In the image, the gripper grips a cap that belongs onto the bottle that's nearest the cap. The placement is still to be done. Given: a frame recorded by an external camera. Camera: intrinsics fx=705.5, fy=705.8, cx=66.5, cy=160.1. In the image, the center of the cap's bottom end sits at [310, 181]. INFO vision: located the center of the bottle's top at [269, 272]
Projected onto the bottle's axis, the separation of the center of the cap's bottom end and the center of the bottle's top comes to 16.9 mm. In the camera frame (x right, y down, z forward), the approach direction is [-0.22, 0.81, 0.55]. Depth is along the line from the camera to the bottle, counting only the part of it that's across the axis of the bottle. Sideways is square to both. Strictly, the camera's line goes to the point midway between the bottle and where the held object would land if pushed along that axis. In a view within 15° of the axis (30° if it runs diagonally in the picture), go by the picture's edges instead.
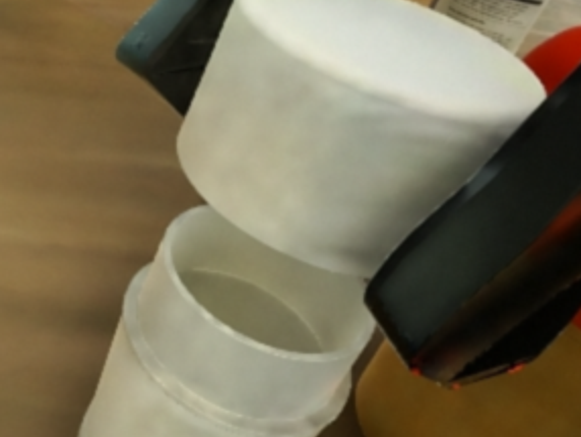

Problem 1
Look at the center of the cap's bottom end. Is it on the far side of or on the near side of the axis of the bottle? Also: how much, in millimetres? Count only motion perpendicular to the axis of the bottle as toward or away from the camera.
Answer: near side, 3.2 mm
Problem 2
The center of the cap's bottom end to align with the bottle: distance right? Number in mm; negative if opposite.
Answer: +0.6
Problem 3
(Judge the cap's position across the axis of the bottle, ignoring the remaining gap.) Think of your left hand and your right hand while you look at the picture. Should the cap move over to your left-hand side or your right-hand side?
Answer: It should move over to the right-hand side.
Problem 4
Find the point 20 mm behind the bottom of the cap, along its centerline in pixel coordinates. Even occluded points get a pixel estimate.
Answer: [390, 28]
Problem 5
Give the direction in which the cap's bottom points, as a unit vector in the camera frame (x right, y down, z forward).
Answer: [-0.22, 0.80, 0.55]
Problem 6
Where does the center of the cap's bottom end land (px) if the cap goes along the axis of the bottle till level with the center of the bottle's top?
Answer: [258, 282]
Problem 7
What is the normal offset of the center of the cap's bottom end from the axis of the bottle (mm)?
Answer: 3.3 mm
